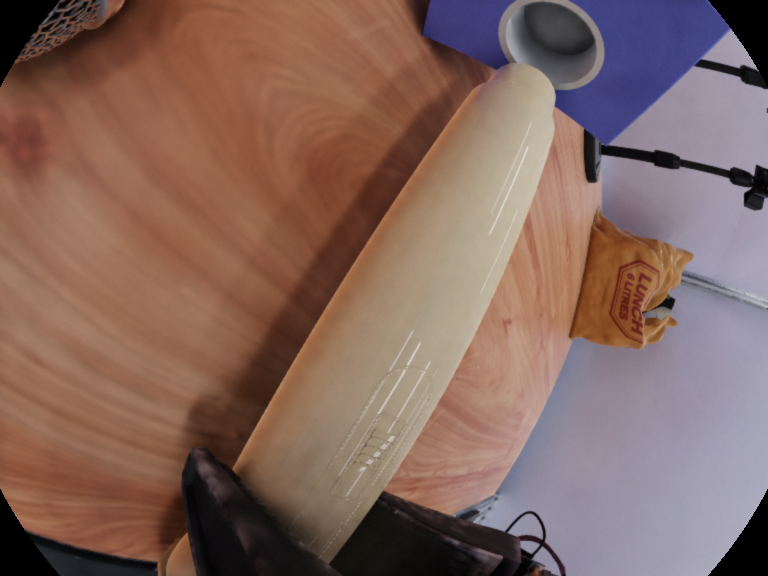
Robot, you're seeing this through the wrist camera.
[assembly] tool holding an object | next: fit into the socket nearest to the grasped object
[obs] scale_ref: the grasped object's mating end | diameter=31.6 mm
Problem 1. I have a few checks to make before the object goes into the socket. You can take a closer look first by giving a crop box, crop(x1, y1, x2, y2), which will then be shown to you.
crop(300, 0, 760, 460)
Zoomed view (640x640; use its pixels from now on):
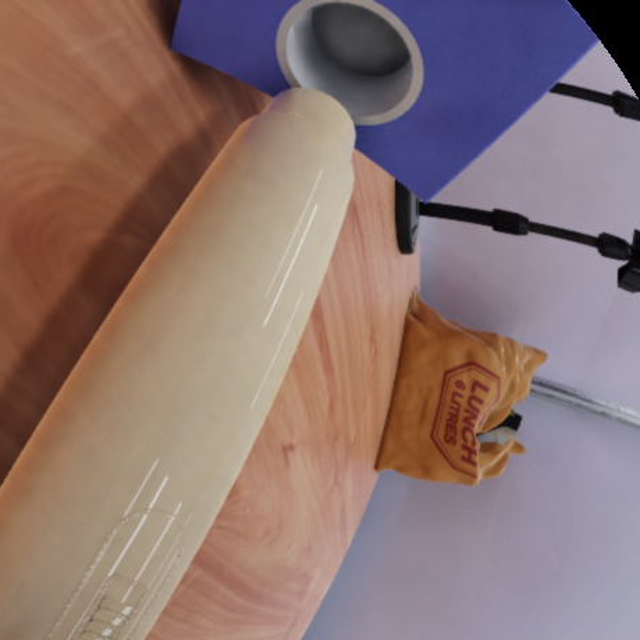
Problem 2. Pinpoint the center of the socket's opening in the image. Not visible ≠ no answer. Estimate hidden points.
[348, 61]
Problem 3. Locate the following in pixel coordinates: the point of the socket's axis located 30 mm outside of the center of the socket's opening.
[326, 106]
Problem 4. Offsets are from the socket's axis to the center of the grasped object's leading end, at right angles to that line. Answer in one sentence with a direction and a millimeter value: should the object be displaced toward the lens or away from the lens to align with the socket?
It should be displaced 22.2 mm toward the lens.
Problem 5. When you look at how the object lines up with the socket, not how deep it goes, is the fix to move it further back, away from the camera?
No
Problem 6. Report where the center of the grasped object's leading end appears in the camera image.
[311, 125]
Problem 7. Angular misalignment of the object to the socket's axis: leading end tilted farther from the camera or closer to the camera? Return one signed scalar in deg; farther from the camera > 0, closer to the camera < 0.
-3
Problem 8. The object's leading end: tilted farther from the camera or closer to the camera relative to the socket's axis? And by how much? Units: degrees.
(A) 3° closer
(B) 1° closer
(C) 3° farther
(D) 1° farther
A
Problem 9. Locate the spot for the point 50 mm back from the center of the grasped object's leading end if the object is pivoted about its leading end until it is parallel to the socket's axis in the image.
[251, 238]
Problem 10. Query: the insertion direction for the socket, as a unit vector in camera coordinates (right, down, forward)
[0.51, -0.83, 0.22]
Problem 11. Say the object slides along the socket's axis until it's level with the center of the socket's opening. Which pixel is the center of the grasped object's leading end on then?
[314, 120]
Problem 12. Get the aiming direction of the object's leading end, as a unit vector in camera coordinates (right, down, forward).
[0.50, -0.85, 0.17]
